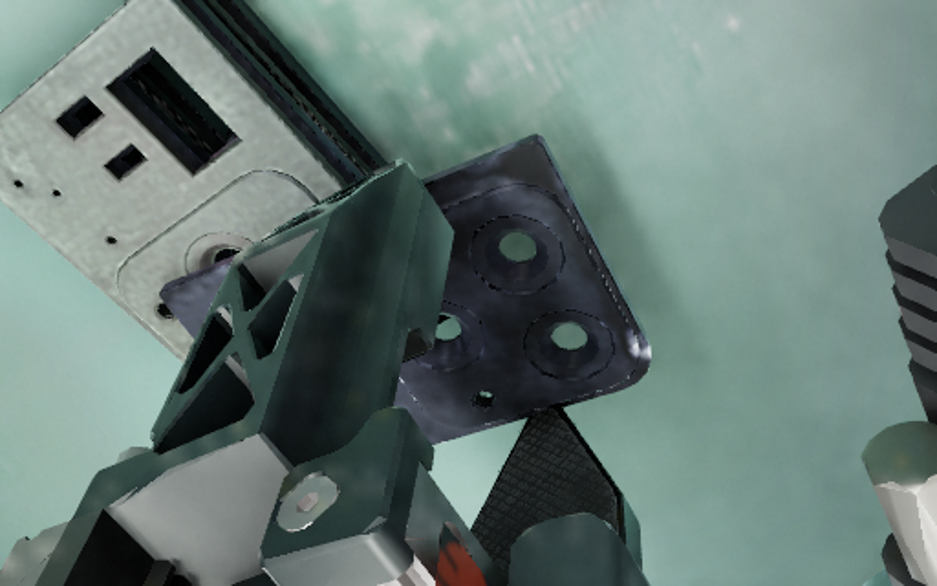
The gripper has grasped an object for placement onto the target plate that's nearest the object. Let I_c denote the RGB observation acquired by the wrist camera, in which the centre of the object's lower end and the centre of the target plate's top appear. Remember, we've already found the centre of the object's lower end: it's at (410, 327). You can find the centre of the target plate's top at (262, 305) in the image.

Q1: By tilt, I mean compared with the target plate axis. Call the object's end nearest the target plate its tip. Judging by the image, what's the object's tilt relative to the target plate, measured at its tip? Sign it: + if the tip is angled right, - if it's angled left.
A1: 4°
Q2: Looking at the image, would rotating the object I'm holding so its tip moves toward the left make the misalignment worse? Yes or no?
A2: No
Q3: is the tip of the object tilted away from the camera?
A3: no
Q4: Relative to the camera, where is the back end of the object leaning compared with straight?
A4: Away from the camera
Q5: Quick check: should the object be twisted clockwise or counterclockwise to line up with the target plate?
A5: counterclockwise
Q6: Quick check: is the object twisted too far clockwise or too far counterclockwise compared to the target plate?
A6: clockwise
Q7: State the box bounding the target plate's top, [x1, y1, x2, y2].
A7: [115, 175, 412, 418]
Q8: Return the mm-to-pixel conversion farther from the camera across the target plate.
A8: 4.4
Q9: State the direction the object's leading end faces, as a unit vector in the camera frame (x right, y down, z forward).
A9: [0.13, -0.59, 0.80]
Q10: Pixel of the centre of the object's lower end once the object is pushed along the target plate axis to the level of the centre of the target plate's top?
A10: (412, 312)
